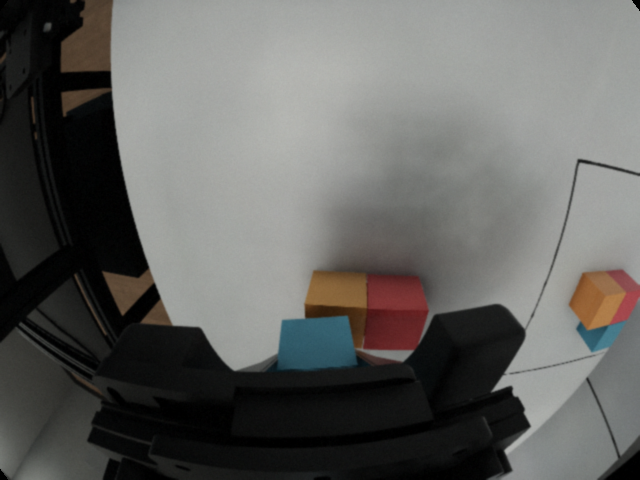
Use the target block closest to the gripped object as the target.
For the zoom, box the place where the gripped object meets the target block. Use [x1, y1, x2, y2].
[270, 250, 410, 390]
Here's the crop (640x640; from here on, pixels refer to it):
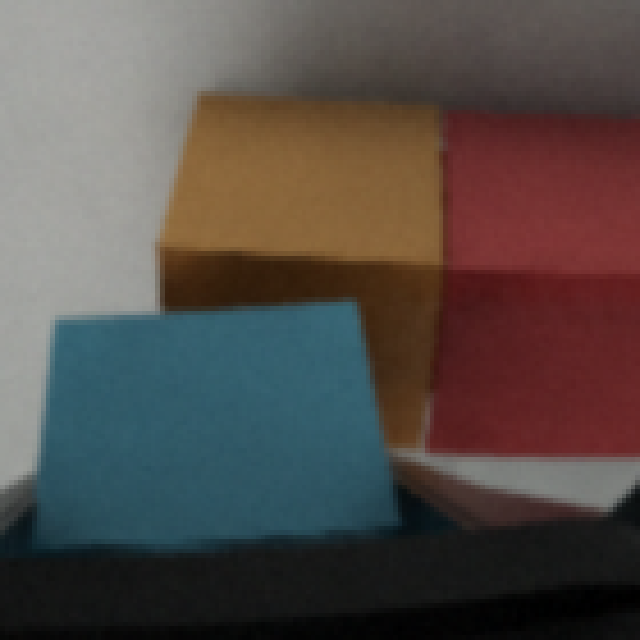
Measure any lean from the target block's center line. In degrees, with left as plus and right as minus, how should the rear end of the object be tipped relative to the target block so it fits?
+9.2°
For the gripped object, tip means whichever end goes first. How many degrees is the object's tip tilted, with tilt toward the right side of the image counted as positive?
-9.2°
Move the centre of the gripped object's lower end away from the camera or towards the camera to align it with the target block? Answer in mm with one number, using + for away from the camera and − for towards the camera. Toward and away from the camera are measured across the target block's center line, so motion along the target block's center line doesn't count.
-1.3
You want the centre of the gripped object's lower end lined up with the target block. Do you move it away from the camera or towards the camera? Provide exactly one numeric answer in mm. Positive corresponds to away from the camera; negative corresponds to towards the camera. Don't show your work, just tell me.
-1.3
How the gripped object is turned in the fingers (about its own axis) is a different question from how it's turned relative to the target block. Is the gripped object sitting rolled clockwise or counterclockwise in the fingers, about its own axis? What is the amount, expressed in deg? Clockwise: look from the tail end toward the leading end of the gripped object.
1.4° counterclockwise
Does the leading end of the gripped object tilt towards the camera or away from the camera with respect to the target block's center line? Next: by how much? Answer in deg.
5.0° away
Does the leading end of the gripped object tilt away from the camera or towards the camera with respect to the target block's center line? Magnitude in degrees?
5.0° away
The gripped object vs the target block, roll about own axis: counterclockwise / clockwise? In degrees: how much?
2.5° counterclockwise
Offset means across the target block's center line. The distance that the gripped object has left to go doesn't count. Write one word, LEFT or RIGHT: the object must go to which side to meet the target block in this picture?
RIGHT
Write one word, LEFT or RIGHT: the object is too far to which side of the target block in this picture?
LEFT
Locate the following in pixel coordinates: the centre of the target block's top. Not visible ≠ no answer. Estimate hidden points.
(296, 357)
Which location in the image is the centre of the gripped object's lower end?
(213, 417)
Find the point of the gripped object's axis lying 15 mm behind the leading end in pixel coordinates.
(217, 495)
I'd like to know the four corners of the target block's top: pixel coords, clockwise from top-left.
(154, 244), (446, 263), (421, 452), (167, 434)
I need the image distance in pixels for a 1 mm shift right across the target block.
6.8
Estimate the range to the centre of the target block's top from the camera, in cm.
18.5 cm
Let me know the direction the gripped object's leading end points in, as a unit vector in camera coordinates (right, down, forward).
[-0.04, -0.39, 0.92]
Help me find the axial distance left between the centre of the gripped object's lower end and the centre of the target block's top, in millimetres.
13.1
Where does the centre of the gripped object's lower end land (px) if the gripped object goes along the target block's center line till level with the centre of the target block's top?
(225, 353)
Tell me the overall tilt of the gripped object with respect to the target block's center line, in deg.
10.4
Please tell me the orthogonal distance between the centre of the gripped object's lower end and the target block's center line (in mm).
10.5
